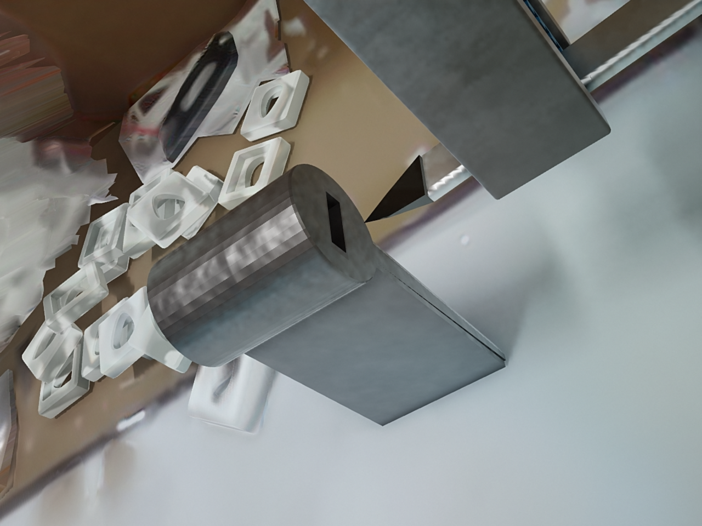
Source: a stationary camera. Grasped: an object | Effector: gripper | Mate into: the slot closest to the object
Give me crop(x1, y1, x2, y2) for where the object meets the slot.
crop(310, 130, 470, 290)
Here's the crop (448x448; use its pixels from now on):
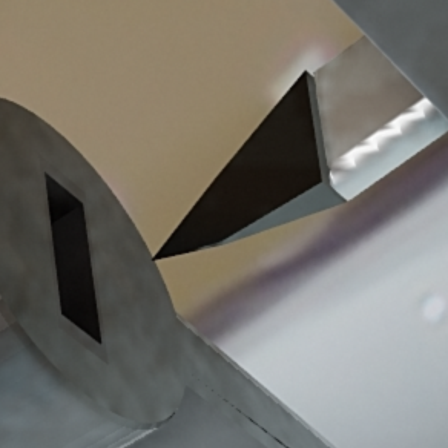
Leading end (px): (150, 261)
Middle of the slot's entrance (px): (72, 256)
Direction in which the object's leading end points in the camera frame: [-0.72, 0.51, 0.47]
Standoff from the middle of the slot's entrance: 4.6 mm
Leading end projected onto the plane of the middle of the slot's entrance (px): (102, 291)
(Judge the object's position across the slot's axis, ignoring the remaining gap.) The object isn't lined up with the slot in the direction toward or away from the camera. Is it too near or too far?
Too far
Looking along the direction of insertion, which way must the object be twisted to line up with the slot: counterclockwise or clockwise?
counterclockwise
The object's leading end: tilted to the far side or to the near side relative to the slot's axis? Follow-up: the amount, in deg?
Far side, 4°
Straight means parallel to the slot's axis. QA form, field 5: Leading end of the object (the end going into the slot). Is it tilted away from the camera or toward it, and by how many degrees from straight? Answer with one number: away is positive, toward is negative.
4°
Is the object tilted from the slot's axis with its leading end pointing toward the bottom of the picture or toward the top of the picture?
Down
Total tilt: 5°
